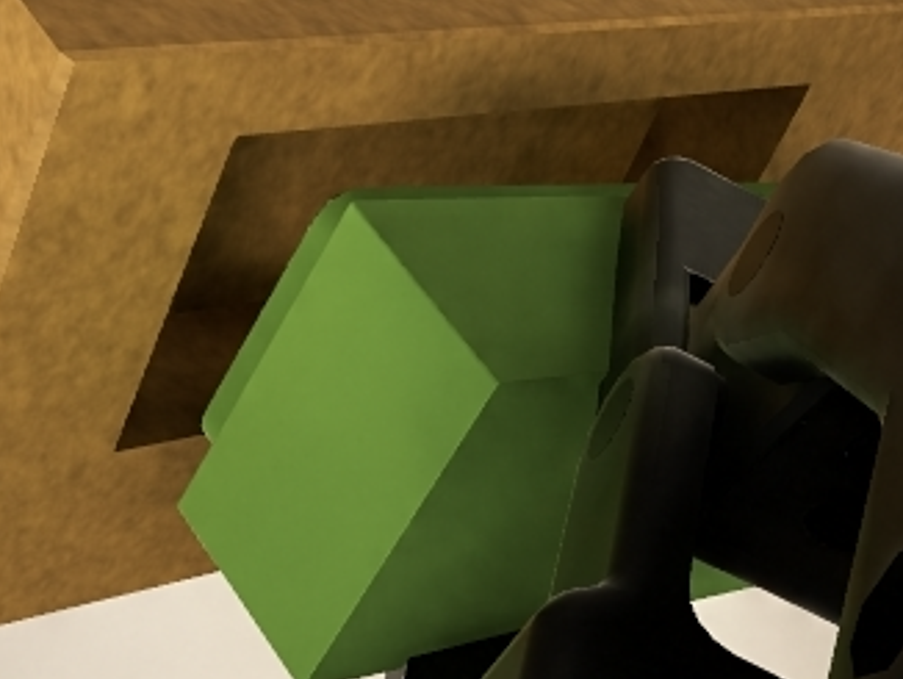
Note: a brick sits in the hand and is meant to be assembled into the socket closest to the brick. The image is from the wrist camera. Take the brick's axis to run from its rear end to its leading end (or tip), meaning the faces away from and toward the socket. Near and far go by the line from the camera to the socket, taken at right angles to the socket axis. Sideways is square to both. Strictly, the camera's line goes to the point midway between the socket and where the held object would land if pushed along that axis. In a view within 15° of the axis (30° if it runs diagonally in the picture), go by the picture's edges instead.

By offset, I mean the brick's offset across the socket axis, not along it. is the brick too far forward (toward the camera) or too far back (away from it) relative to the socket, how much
too far back, 2.3 mm
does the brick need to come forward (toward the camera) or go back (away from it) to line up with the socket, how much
forward, 2.3 mm
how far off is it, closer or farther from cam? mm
farther, 2.3 mm
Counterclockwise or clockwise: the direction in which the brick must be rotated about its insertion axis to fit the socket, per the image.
counterclockwise
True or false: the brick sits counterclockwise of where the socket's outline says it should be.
False.
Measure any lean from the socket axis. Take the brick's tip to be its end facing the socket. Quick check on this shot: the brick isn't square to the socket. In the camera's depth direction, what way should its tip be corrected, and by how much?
Away from the camera, 2°
